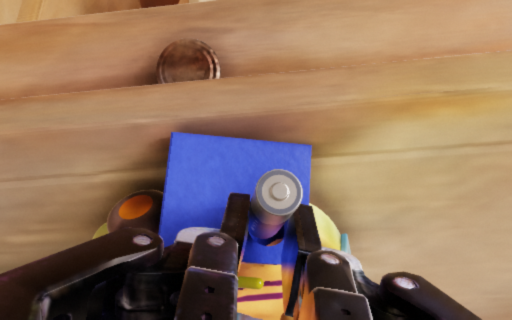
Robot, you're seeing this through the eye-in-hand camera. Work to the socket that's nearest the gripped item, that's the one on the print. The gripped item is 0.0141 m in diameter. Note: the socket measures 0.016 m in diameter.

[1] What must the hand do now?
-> Shift the gripped item 2.2 mm right and 1.5 mm down in the image. Then slide it straight in.
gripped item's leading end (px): (262, 220)
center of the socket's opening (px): (268, 225)
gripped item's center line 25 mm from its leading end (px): (270, 207)
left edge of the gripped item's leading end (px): (244, 220)
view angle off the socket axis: 10.8 degrees
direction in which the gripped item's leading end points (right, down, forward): [-0.08, 0.29, 0.95]
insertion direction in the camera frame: [-0.08, 0.28, 0.96]
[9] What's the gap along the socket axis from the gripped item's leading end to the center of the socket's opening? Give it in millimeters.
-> Unclear when looking along the axis: probably 0 to 13 mm. A look from the side would settle it.
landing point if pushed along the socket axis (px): (262, 221)
